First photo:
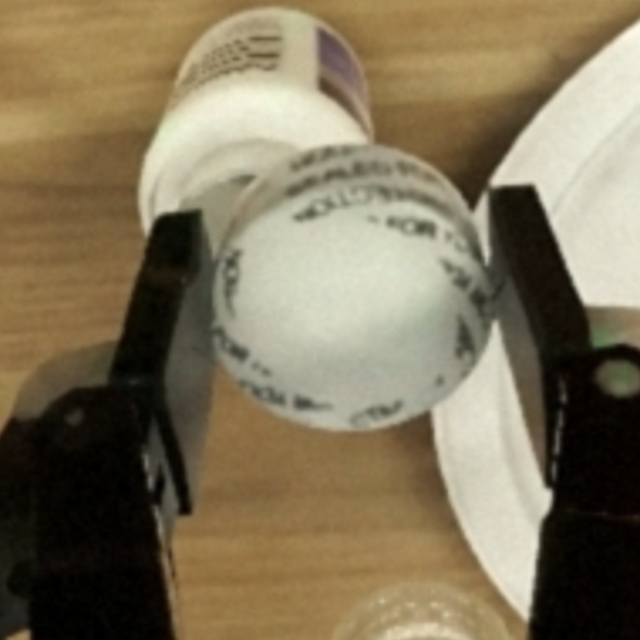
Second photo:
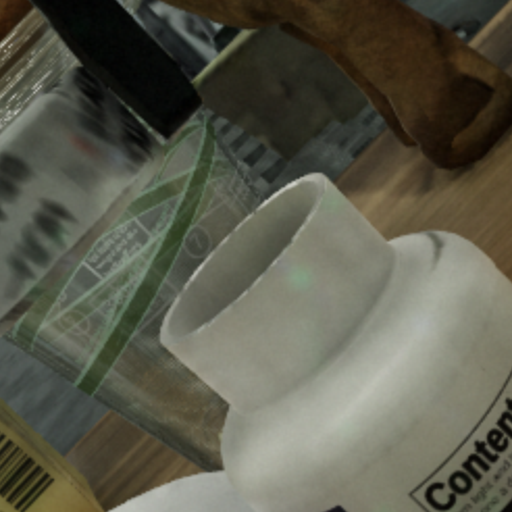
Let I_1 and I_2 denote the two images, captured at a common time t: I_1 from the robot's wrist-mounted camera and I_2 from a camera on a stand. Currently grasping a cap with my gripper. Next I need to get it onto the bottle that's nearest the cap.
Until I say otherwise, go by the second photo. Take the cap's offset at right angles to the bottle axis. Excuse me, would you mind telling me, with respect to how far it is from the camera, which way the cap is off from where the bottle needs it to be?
Too near the camera

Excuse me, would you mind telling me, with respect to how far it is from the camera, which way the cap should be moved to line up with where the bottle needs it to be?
Farther from the camera

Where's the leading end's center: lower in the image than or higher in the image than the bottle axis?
Lower

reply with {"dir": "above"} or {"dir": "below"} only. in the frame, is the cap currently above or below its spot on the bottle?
{"dir": "below"}

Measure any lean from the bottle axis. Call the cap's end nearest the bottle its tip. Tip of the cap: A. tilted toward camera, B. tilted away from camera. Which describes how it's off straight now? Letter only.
A

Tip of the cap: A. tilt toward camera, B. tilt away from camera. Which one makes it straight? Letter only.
B

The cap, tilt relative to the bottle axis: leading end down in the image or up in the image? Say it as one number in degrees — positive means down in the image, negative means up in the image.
1
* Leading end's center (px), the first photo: (348, 253)
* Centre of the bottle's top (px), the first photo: (254, 253)
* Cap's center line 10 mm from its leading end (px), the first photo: (351, 291)
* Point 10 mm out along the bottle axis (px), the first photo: (251, 282)
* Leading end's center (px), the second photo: (63, 264)
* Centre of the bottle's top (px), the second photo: (240, 257)
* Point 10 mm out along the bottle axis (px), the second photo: (187, 205)
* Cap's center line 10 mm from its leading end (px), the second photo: (6, 209)
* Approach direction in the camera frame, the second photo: [0.71, 0.69, 0.13]
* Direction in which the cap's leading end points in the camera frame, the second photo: [0.71, 0.70, 0.03]
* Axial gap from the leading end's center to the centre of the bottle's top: 17.5 mm
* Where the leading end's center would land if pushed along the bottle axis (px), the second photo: (161, 357)
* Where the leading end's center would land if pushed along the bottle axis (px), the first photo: (345, 204)

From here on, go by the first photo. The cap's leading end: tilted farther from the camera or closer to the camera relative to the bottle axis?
Closer

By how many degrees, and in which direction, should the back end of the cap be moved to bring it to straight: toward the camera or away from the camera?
5°, toward the camera
